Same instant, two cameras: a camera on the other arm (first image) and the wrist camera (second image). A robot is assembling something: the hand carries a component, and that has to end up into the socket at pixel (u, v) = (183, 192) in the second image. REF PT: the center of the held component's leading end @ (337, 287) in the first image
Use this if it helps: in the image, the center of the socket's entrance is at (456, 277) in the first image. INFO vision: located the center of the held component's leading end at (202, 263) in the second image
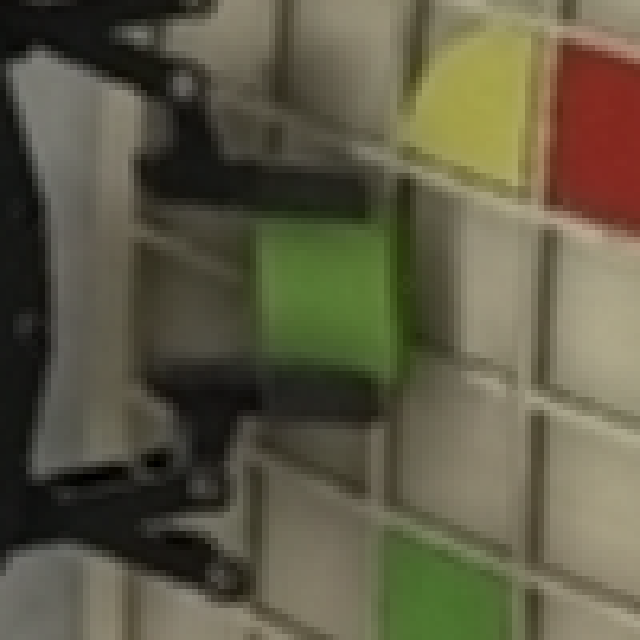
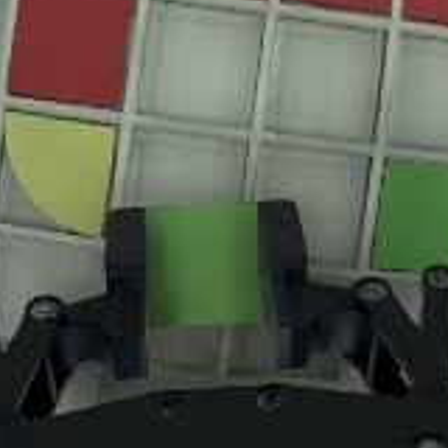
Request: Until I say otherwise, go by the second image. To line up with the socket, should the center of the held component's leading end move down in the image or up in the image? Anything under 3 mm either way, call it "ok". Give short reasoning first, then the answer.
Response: Leading end at (202, 263), socket at (183, 192)
Gap along the axis ≈ 12.6 mm
Pushed straight in, it lands at (199, 252)
Its miss has a component of 60.0 px down in the image
Scale that way ≈ 4.31 px/mm
Offset = 60.0 / 4.31 = 13.9 mm
Final answer: up
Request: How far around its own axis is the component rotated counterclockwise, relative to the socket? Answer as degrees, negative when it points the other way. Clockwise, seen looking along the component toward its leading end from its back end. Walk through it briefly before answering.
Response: Across its leading end, its midline runs from (142, 266) to (262, 259)
Matched to the socket, that would run from (142, 255) to (262, 270)
So it's rolled about 11° counterclockwise
Final answer: 11
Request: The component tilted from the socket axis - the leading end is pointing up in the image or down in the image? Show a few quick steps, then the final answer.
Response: Leading end at (202, 263)
10 mm back along its center line: (204, 269)
If it were straight, that would be at (206, 274)
The difference has a component of 5.0 px up in the image
At about 4.76 px/mm, that's 5.0 / 4.76 = 1.1 mm
Its back end leans asin(1.1 / 10) = 6° that way, so its leading end points down in the image
Final answer: down
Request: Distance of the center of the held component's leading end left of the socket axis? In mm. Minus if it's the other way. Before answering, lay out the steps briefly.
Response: Leading end at (202, 263), socket at (183, 192)
Gap along the axis ≈ 12.6 mm
Pushed straight in, it lands at (199, 252)
Its miss has a component of 15.3 px right
Scale that way ≈ 4.41 px/mm
Offset = 15.3 / 4.41 = 3.5 mm
Final answer: -3.5
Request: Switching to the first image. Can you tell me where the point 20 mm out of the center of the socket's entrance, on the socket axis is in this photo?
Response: (371, 282)
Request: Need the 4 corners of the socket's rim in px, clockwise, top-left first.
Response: (397, 170), (527, 218), (517, 385), (387, 332)
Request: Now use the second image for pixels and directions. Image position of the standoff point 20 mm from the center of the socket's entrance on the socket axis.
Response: (188, 205)
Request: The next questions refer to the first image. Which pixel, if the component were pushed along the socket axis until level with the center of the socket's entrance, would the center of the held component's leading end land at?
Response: (390, 284)
